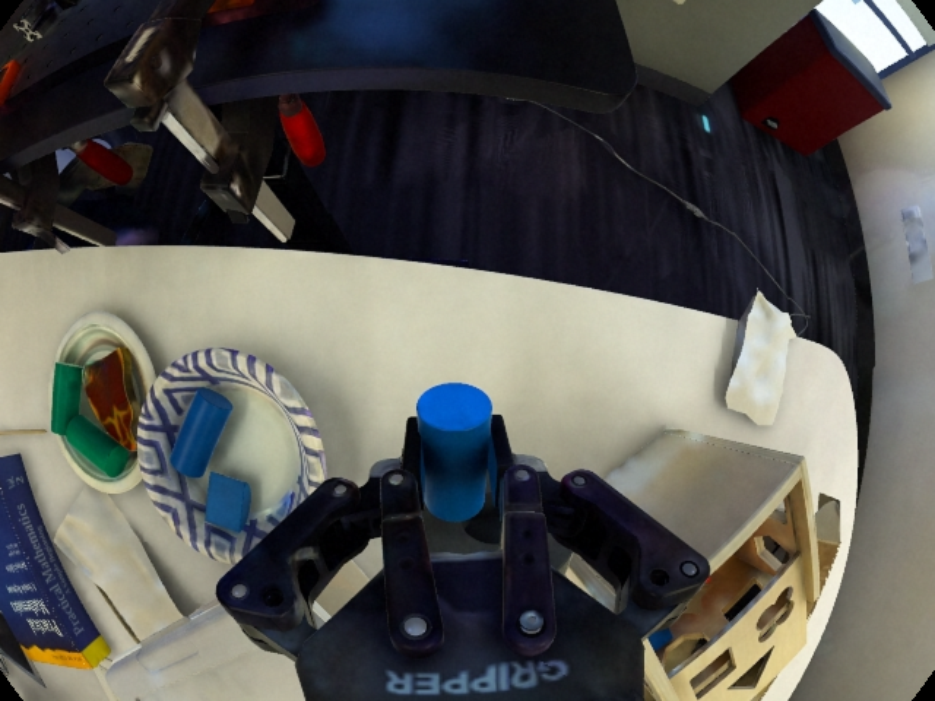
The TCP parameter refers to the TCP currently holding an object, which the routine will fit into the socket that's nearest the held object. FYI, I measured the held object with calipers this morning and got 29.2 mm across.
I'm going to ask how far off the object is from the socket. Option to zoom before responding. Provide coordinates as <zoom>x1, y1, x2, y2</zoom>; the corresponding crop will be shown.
<zoom>340, 310, 600, 570</zoom>
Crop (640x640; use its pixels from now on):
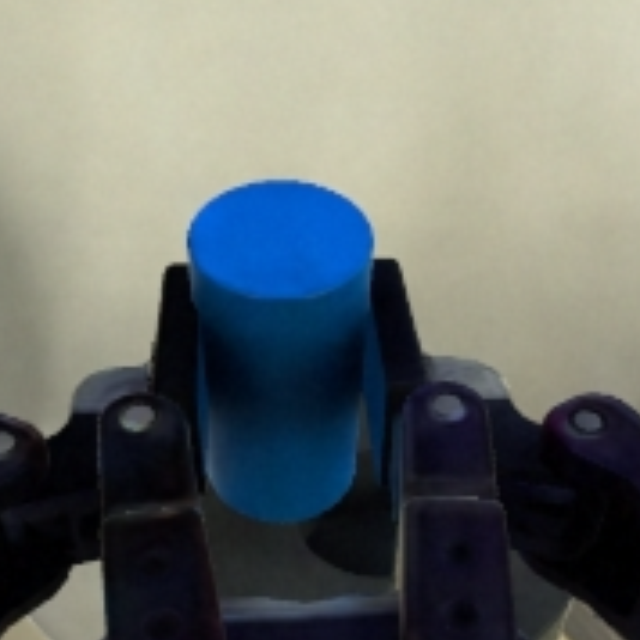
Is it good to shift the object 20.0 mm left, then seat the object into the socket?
Not yet. That move goes the wrong way. Tilt the object's rear end 5° farther from the camera, pivoting on its leading end. Move the object 20.0 mm right. Then push it straight in.
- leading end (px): (281, 463)
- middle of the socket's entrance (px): (378, 510)
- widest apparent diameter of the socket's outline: 166 px
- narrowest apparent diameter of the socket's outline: 126 px
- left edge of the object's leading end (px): (207, 459)
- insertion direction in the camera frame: [0.00, 0.89, 0.46]
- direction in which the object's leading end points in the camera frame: [-0.02, 0.85, 0.53]
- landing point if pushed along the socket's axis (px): (282, 513)
